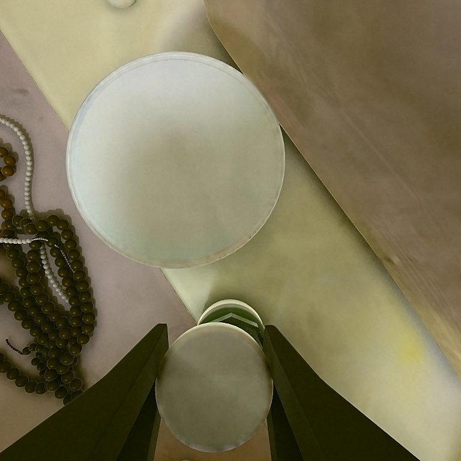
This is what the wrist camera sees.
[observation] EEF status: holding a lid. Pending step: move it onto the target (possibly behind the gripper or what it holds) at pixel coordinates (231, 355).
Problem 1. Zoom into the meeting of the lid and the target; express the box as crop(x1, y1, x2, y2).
crop(120, 280, 300, 460)
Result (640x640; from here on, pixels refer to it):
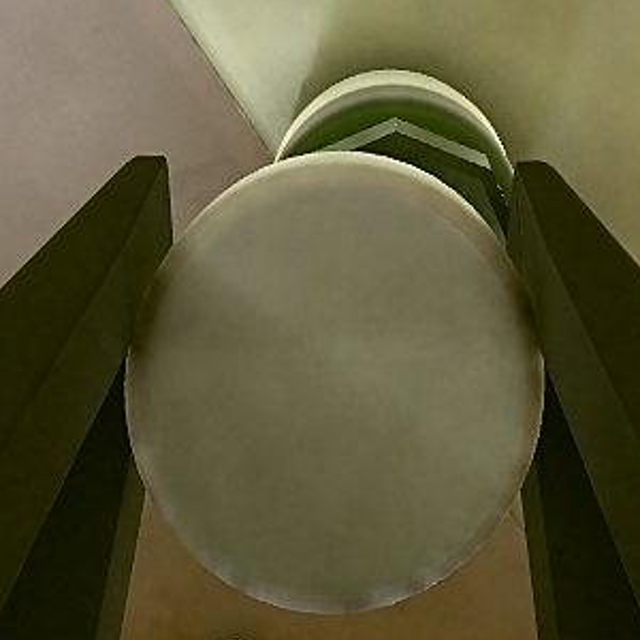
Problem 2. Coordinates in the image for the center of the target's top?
(396, 267)
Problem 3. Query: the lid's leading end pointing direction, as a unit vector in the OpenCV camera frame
[-0.02, 0.19, 0.98]
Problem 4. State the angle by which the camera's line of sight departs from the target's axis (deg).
20 deg
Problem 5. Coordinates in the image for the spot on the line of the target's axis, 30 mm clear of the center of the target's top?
(408, 408)
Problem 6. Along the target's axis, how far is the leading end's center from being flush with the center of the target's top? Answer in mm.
21 mm
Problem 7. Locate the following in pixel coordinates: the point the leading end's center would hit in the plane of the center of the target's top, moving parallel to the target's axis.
(342, 264)
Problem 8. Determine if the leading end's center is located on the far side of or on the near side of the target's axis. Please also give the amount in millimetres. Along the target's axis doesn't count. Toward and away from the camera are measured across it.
0 mm
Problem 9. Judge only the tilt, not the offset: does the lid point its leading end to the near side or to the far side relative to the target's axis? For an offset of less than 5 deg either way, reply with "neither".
far side
